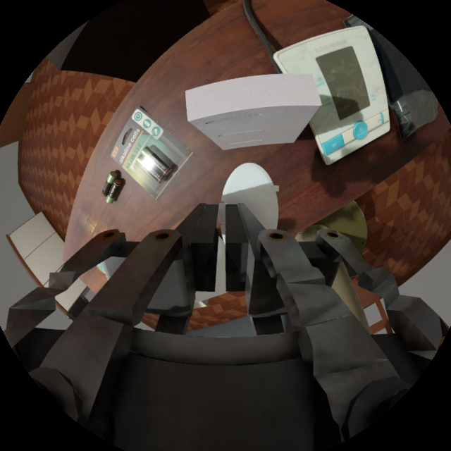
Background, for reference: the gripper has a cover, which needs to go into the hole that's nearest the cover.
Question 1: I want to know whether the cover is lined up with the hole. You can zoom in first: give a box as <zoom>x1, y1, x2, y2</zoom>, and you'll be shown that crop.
<zoom>200, 120, 310, 230</zoom>
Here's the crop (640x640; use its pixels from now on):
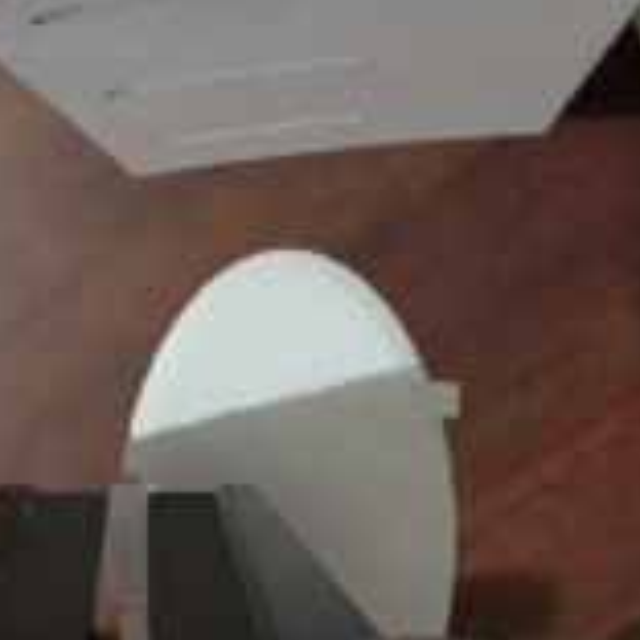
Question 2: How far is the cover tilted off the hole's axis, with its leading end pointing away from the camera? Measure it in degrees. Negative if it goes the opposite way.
+8
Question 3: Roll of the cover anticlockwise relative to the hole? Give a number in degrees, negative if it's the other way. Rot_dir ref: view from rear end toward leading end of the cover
-6
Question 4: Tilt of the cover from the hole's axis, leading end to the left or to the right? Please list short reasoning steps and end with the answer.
Leading end at (290, 250)
20 mm back along its center line: (288, 422)
If it were straight, that would be at (310, 422)
The difference has a component of 22.2 px to the left
At about 8.78 px/mm, that's 22.2 / 8.78 = 2.5 mm
Its rear end leans asin(2.5 / 20) = 7° that way, so its leading end points to the right
Answer: right
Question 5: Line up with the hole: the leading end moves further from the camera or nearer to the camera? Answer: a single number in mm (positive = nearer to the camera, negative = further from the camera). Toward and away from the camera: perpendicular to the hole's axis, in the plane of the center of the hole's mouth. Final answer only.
-1.7
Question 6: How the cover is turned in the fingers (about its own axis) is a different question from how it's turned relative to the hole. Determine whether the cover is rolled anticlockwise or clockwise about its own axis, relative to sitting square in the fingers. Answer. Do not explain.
anticlockwise
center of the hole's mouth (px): (229, 73)
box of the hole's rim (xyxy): [102, 56, 359, 95]
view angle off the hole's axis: 71°
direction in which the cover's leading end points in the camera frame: [0.02, -0.99, -0.10]
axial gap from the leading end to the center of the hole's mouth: 22.8 mm
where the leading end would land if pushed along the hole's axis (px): (264, 65)
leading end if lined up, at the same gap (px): (254, 256)
